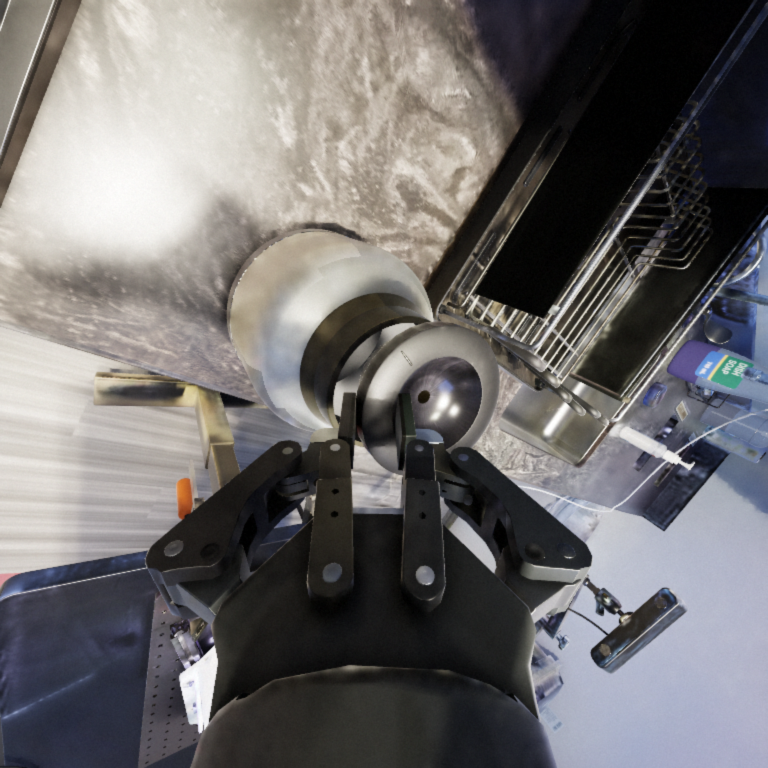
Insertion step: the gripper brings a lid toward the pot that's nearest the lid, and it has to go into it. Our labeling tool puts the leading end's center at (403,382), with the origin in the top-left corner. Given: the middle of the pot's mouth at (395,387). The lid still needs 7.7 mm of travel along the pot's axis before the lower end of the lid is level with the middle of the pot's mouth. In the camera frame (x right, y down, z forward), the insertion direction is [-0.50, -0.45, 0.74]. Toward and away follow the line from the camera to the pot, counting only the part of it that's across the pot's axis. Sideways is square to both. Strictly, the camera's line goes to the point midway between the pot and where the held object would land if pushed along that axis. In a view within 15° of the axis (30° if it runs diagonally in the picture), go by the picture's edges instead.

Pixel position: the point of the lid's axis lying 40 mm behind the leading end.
(437,406)
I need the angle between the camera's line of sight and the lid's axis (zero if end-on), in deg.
36 degrees
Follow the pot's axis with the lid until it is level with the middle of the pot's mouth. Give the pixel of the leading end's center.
(397,377)
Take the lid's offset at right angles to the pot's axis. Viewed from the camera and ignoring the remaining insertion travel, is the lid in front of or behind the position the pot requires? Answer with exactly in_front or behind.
in_front
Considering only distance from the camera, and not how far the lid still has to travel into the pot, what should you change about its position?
Move it farther from the camera
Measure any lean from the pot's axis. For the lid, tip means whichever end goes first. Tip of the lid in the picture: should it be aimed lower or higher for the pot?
higher
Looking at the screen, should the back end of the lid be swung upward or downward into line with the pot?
downward
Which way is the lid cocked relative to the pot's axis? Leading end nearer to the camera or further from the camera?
Further
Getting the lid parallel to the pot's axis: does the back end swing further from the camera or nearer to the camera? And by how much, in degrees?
Further, 9 degrees
